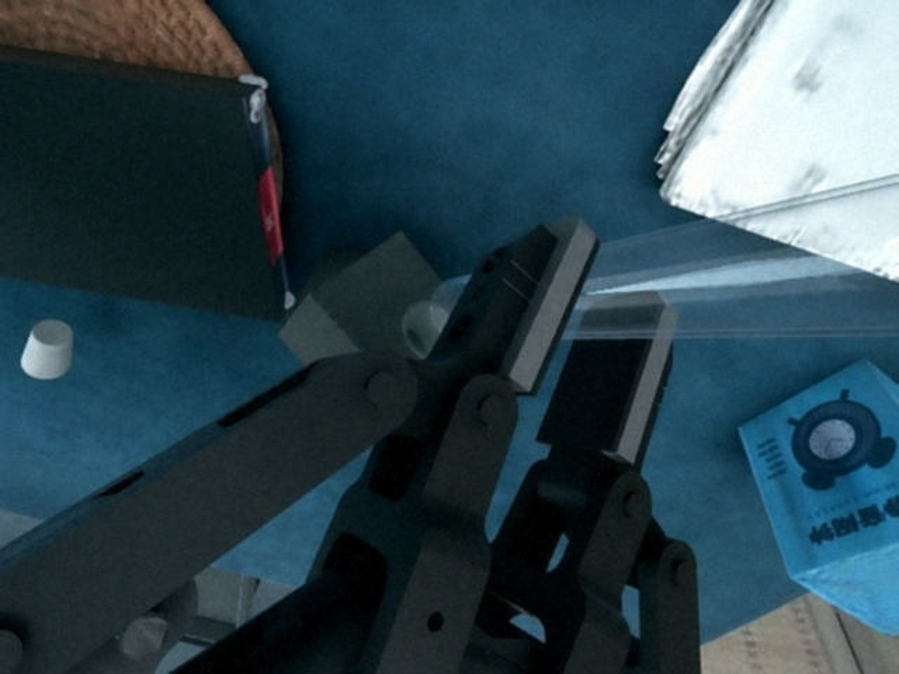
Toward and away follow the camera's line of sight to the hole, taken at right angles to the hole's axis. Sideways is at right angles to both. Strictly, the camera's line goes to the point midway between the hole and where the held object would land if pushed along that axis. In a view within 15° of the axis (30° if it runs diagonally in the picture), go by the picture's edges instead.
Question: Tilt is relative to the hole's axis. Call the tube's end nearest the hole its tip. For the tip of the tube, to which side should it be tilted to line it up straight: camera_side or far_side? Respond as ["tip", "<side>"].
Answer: ["tip", "camera_side"]
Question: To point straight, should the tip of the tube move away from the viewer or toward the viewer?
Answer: toward
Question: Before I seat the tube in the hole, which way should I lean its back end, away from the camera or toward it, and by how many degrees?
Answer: Away from the camera, by 14 degrees.
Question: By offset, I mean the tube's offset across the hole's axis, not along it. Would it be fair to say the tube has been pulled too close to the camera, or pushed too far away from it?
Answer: pulled
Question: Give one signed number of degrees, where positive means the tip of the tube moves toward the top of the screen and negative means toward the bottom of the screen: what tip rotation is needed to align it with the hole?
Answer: -13
